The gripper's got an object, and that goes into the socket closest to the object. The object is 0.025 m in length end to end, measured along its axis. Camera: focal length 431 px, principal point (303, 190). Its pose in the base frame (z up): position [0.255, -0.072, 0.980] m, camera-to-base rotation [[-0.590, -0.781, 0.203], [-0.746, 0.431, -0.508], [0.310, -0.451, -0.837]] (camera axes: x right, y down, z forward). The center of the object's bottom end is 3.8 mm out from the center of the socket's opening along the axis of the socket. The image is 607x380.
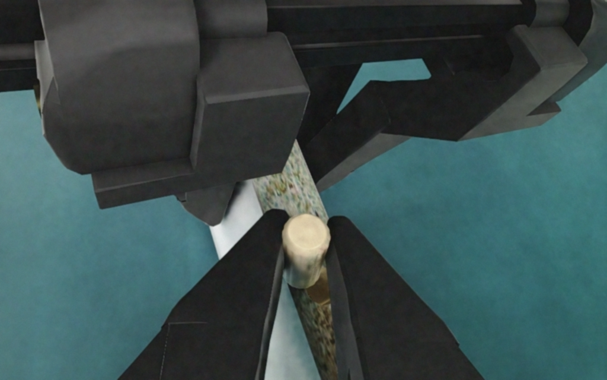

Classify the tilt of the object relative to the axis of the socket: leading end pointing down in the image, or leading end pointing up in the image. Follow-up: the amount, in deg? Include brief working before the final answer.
Leading end at (300, 272)
20 mm back along its center line: (305, 240)
If it were straight, that would be at (335, 238)
The difference has a component of 3.7 px down in the image
At about 5.48 px/mm, that's 3.7 / 5.48 = 0.7 mm
Its tail end leans asin(0.7 / 20) = 2° that way, so its leading end points up in the image
=> up, 2 degrees
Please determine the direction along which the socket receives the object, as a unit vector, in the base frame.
[0.00, 0.00, -1.00]
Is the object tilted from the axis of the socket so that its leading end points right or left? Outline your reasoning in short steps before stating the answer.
Leading end at (300, 272)
20 mm back along its center line: (305, 240)
If it were straight, that would be at (335, 238)
The difference has a component of 29.1 px left
At about 5.54 px/mm, that's 29.1 / 5.54 = 5.3 mm
Its tail end leans asin(5.3 / 20) = 15° that way, so its leading end points right
=> right
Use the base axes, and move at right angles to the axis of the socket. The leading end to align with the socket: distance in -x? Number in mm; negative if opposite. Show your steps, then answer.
Move right ≈ 6.6 mm, along [-0.62, -0.78, 0.00]
Move down in the image ≈ 1.2 mm, along [-0.78, 0.62, 0.00]
x: 6.6 × -0.62 + 1.2 × -0.78 = -5.0 mm
=> 5.0
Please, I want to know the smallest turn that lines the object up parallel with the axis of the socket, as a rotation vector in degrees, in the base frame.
[13, -8, 0]
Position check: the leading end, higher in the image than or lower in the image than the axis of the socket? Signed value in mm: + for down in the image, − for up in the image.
-1.2
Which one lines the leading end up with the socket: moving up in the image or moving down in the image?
down
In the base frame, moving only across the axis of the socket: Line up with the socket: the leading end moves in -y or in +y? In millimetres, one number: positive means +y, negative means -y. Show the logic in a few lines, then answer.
Move right ≈ 6.6 mm, along [-0.62, -0.78, 0.00]
Move down in the image ≈ 1.2 mm, along [-0.78, 0.62, 0.00]
y: 6.6 × -0.78 + 1.2 × 0.62 = -4.4 mm
=> -4.4
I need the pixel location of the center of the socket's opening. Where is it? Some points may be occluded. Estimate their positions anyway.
(323, 285)
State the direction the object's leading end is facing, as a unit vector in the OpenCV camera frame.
[-0.05, 0.44, 0.89]
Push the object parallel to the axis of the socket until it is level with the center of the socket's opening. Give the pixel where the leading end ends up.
(295, 277)
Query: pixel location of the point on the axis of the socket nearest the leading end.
(329, 281)
